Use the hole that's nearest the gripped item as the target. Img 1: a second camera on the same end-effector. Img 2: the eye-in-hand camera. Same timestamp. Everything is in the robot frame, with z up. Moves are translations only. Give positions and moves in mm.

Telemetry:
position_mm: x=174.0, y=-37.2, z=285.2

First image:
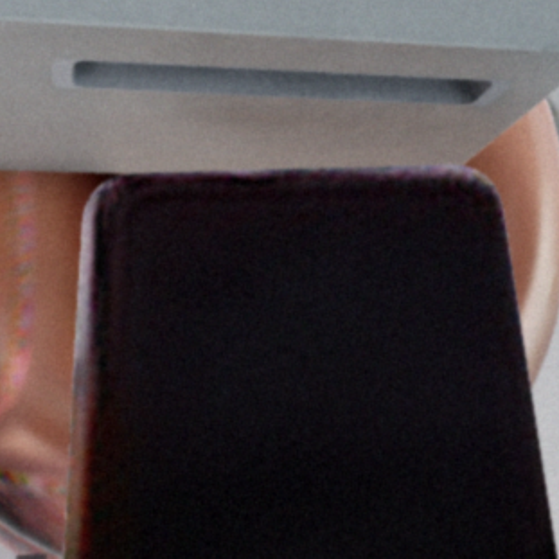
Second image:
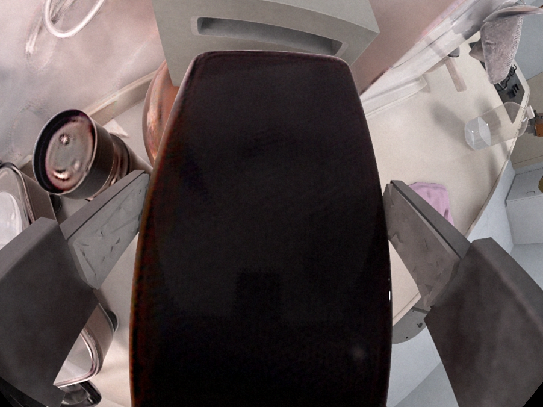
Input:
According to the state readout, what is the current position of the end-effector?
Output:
x=174.0, y=-37.2, z=285.2
